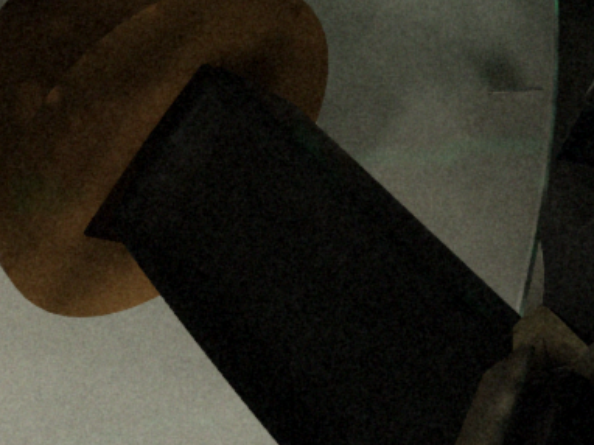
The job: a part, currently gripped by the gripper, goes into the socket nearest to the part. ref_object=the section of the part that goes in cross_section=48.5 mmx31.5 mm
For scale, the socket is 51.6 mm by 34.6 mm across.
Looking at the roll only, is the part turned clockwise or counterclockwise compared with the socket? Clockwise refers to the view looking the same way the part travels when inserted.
counterclockwise

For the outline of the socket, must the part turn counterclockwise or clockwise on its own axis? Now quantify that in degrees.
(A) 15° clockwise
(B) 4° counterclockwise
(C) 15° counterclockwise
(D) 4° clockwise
D

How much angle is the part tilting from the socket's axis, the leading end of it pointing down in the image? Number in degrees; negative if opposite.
-3

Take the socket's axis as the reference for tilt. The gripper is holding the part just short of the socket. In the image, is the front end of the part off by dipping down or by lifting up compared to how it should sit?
up

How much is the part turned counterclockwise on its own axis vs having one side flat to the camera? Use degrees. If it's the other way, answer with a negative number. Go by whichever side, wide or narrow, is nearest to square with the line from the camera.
20

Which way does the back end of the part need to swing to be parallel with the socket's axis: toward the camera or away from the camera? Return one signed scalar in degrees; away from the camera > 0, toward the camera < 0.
5
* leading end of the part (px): (197, 155)
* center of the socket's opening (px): (179, 164)
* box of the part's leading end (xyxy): [107, 63, 284, 233]
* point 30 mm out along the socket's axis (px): (251, 237)
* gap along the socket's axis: 2.1 mm
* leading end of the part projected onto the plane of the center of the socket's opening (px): (192, 151)
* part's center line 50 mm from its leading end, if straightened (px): (327, 282)
